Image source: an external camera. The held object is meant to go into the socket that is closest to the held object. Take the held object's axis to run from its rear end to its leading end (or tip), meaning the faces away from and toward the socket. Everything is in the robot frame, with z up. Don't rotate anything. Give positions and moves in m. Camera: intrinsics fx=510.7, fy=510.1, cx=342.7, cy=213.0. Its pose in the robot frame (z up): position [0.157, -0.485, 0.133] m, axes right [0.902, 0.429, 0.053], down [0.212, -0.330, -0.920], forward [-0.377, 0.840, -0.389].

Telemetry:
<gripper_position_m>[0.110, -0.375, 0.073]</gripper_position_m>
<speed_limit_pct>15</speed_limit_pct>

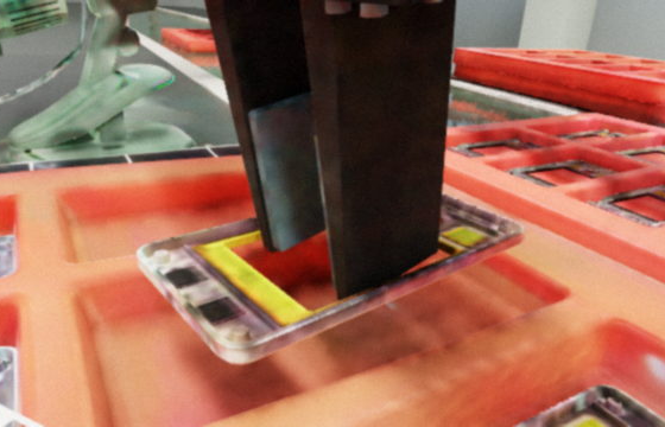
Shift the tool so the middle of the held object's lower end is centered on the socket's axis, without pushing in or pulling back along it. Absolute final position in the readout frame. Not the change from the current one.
[0.104, -0.373, 0.073]
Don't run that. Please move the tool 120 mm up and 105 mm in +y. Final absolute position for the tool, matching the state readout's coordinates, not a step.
[0.110, -0.270, 0.193]
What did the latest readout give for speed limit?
15%
